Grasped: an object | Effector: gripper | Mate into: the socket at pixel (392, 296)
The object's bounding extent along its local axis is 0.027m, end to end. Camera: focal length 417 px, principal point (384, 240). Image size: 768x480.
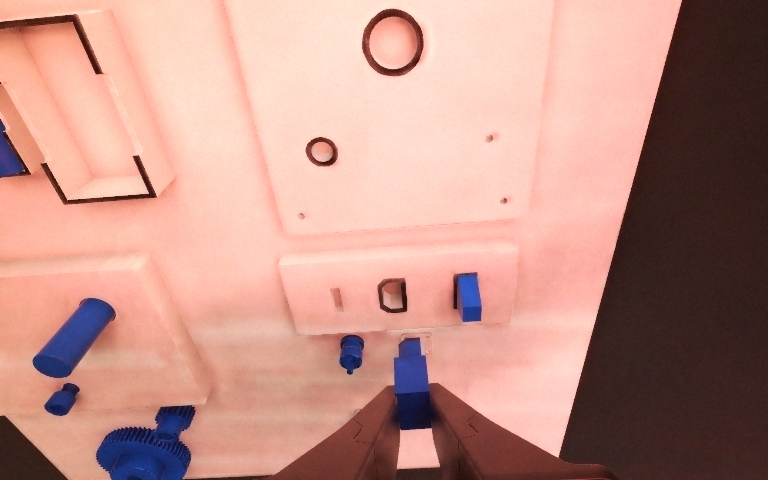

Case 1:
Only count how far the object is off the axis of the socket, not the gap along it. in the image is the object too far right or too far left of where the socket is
too far right

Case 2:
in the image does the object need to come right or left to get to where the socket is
left

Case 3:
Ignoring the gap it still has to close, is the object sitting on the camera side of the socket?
Yes

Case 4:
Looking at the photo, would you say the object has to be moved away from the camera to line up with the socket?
Yes

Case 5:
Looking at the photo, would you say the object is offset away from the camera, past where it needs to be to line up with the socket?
No
